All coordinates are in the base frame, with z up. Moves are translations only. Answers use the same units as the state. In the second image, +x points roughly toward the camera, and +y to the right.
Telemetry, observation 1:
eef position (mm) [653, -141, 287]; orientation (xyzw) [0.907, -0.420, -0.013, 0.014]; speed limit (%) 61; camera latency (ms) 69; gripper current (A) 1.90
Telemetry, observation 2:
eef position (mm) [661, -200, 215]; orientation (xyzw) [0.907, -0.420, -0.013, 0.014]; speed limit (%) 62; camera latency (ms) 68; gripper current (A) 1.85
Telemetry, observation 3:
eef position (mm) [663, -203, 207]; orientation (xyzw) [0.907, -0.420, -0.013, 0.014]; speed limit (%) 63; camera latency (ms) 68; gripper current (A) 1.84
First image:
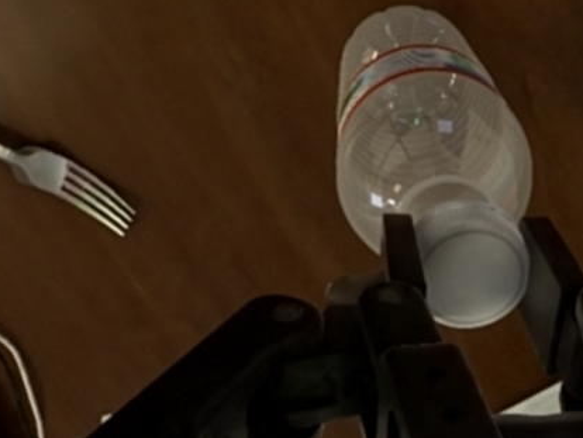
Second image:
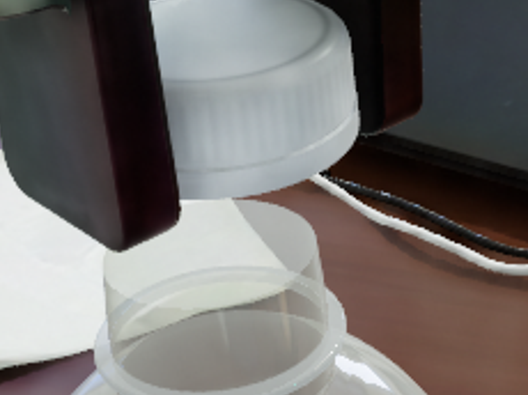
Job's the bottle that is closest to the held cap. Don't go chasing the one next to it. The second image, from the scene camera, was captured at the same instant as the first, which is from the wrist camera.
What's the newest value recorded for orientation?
[0.907, -0.420, -0.013, 0.014]
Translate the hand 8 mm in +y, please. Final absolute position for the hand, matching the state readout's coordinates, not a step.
[663, -195, 207]
